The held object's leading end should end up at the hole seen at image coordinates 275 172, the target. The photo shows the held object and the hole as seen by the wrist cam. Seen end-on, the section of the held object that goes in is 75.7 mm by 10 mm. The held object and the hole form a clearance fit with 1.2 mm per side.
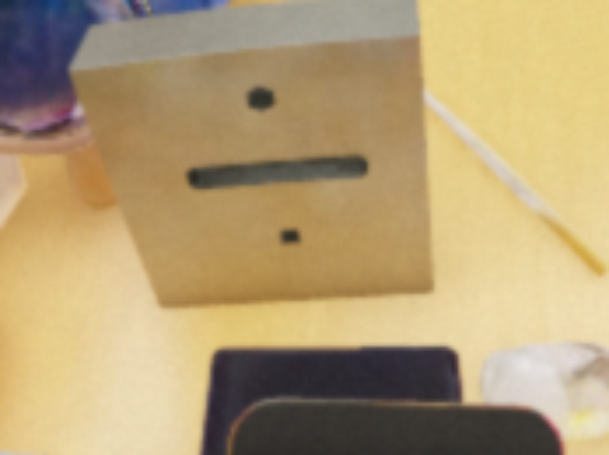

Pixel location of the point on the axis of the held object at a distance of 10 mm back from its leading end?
(334, 378)
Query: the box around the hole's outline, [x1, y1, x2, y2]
[188, 155, 367, 189]
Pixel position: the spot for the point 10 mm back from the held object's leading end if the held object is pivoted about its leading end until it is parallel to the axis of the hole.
(333, 378)
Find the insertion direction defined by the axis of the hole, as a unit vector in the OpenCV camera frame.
[-0.01, -0.77, 0.63]
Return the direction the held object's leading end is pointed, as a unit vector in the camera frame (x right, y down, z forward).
[-0.03, -0.77, 0.63]
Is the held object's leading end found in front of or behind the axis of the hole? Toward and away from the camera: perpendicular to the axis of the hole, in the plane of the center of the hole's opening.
in front
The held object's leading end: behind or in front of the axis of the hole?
in front
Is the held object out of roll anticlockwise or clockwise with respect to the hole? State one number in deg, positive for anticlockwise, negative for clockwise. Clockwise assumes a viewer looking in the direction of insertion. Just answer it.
-5
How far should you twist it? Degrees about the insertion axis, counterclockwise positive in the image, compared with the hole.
+5
